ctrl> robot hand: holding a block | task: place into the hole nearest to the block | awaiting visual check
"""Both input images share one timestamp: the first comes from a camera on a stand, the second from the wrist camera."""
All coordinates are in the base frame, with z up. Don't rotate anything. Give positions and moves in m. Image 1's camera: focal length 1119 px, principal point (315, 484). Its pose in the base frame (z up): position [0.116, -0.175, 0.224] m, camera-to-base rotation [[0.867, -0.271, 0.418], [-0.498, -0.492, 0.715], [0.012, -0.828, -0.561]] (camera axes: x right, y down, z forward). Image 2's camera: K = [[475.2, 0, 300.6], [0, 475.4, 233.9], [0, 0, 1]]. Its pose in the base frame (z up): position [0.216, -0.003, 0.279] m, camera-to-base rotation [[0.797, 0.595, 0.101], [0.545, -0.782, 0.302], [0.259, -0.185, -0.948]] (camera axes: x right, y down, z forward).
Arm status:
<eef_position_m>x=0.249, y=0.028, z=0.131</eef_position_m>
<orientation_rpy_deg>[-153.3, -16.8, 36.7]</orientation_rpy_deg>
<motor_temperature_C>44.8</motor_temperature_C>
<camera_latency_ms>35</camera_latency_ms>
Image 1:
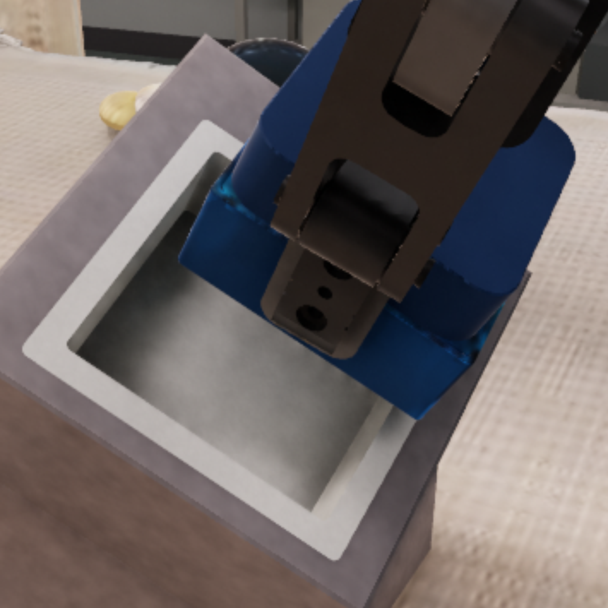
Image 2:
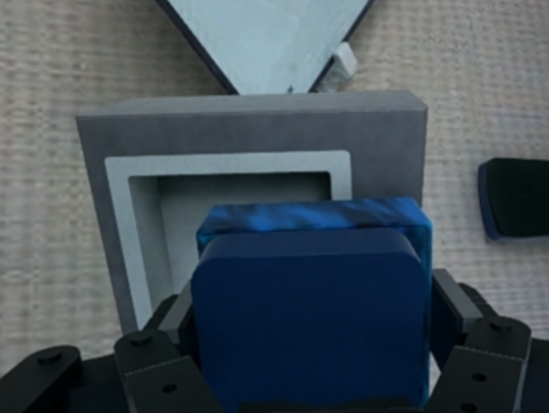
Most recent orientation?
[-153.3, -16.8, 36.7]
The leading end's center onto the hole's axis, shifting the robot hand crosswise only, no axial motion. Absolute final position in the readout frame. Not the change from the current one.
x=0.223, y=0.018, z=0.125
